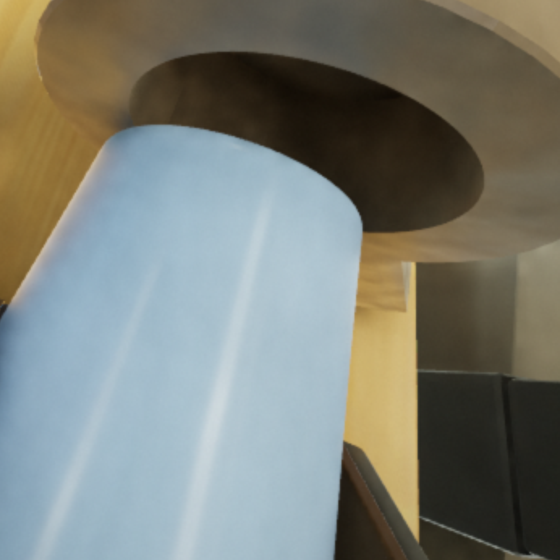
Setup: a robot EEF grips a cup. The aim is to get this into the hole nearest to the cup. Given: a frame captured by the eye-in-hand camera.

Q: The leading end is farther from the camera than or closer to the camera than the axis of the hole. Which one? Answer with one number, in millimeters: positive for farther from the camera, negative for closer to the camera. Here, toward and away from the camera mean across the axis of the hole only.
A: 13.0

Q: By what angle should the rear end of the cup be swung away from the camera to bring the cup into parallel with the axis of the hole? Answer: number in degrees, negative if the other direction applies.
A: -1
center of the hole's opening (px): (295, 161)
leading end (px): (231, 189)
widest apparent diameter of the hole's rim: 363 px
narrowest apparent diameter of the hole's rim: 159 px
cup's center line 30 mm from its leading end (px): (150, 439)
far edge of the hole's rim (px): (273, 215)
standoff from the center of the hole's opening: 1.1 mm
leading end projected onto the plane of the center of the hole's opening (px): (233, 182)
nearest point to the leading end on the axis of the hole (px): (293, 169)
